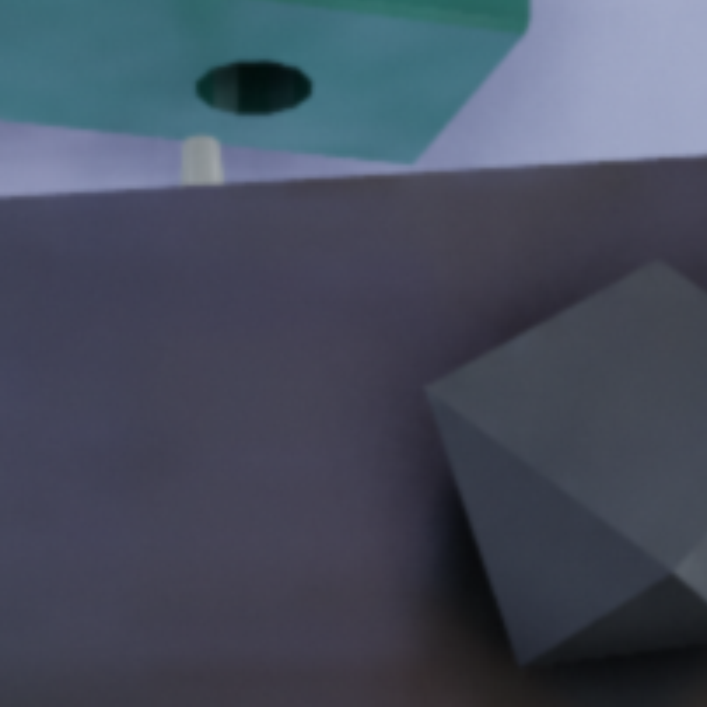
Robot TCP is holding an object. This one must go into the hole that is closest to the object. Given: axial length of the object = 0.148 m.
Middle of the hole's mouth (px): [254, 88]

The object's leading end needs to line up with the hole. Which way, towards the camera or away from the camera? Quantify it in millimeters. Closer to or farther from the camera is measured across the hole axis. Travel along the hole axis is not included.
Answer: 0 mm

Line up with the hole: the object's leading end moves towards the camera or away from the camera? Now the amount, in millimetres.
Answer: 0 mm
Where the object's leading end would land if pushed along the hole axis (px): [199, 89]
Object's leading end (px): [200, 144]
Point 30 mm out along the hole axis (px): [262, 644]
